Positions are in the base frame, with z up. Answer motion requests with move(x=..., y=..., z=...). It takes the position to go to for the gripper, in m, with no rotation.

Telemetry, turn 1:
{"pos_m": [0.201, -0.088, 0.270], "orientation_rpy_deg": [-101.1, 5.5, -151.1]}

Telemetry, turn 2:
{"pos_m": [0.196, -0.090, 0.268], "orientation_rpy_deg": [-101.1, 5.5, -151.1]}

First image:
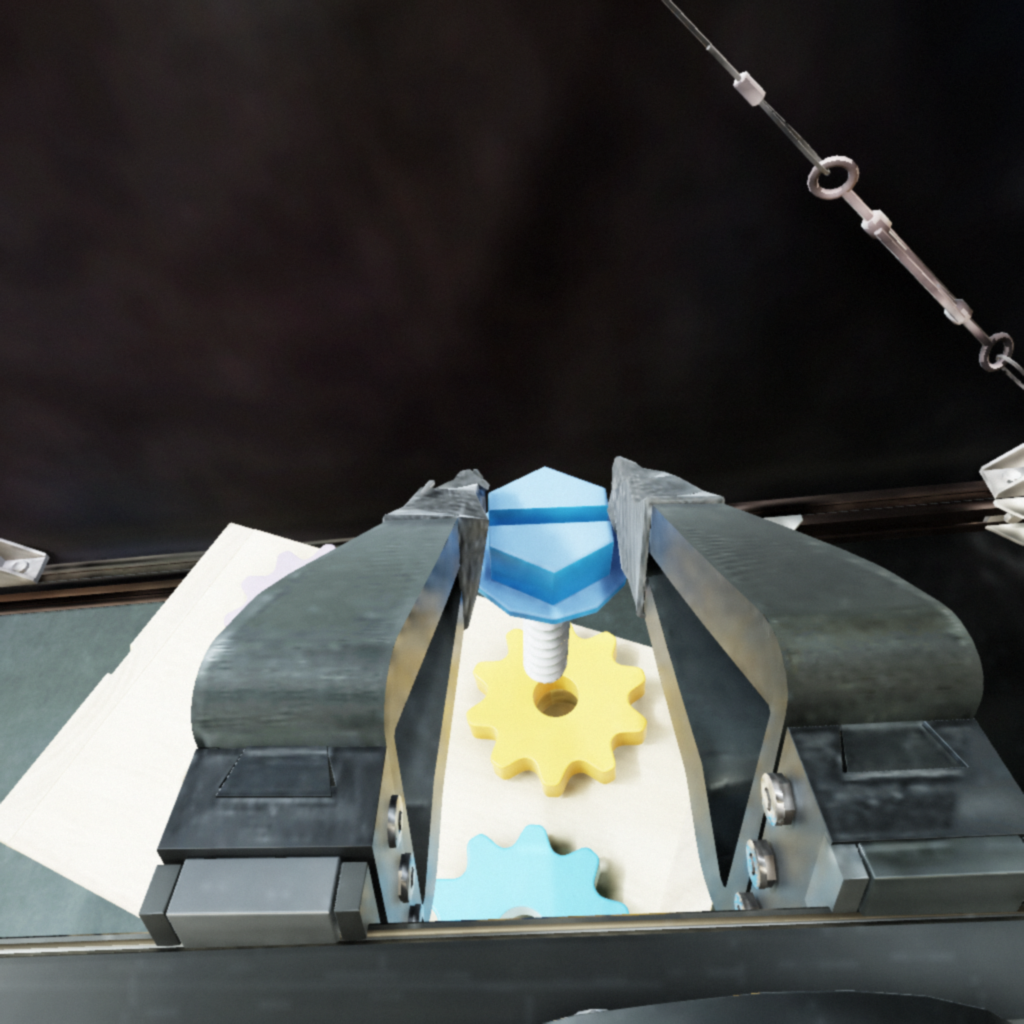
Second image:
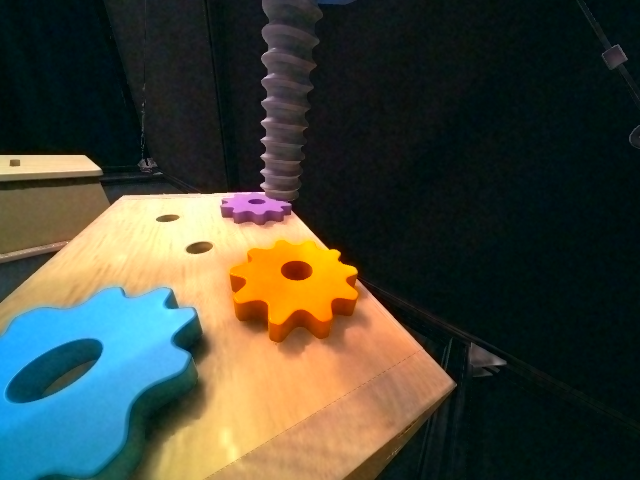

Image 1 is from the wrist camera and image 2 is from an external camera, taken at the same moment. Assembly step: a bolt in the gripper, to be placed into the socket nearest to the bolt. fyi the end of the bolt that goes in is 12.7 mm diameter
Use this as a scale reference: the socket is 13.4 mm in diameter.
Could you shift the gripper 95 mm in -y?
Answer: move(x=0.196, y=-0.185, z=0.268)
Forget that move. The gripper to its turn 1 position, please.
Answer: move(x=0.201, y=-0.088, z=0.270)
